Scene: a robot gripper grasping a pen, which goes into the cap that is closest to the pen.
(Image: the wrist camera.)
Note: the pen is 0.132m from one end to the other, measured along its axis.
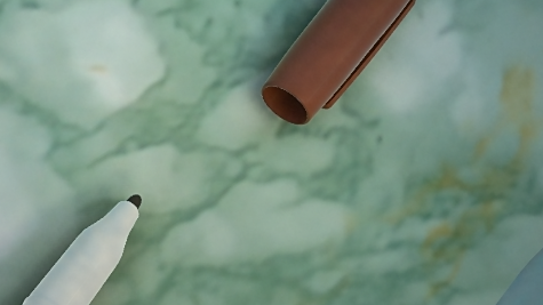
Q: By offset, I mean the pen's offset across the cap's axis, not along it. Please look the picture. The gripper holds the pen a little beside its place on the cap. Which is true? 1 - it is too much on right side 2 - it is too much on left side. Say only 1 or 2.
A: 2
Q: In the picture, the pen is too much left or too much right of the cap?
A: Too much left
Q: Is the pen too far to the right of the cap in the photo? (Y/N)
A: N
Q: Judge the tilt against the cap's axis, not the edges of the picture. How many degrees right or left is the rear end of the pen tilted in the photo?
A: 2.1° right.
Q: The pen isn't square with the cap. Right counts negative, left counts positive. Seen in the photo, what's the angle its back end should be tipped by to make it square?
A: 2.1°
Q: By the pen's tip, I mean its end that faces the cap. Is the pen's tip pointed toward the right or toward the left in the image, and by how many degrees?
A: Toward the left, 2.1°
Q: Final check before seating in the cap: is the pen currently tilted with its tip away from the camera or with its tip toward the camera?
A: It is tilted with its tip 12.6° away from the camera.
